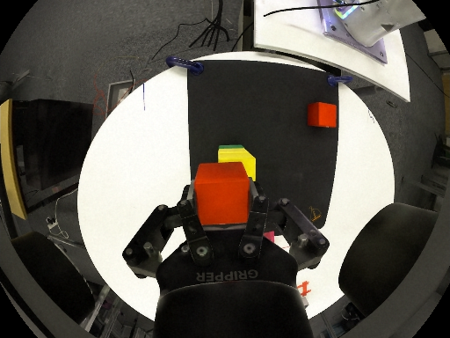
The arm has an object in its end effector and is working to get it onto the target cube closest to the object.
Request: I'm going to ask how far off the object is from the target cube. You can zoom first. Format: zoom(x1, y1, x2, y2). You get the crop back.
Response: zoom(160, 130, 280, 250)
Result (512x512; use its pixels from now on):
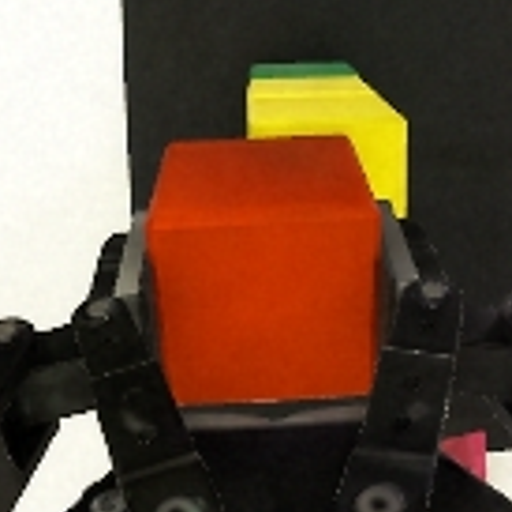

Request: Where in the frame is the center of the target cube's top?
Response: (330, 196)

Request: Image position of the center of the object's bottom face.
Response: (262, 219)

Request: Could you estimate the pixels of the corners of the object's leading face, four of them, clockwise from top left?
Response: (166, 141), (349, 132), (348, 290), (182, 298)

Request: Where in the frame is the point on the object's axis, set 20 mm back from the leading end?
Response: (263, 253)

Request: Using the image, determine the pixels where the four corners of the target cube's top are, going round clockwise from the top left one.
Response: (251, 123), (406, 119), (403, 264), (256, 271)

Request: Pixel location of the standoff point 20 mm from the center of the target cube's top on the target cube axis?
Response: (337, 215)

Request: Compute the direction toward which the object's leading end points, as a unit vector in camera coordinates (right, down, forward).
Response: [-0.04, -0.36, 0.93]

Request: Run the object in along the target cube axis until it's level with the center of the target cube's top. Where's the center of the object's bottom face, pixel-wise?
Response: (260, 194)

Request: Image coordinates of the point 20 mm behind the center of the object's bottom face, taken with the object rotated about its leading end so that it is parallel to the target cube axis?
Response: (263, 244)

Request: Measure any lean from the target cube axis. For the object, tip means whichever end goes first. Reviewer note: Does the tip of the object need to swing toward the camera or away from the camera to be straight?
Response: The tip needs to swing 7.7° away from the camera.

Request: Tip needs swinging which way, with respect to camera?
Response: Away from the camera.

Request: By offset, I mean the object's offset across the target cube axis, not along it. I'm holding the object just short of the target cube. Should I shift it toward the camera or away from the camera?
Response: I should shift it away from the camera.
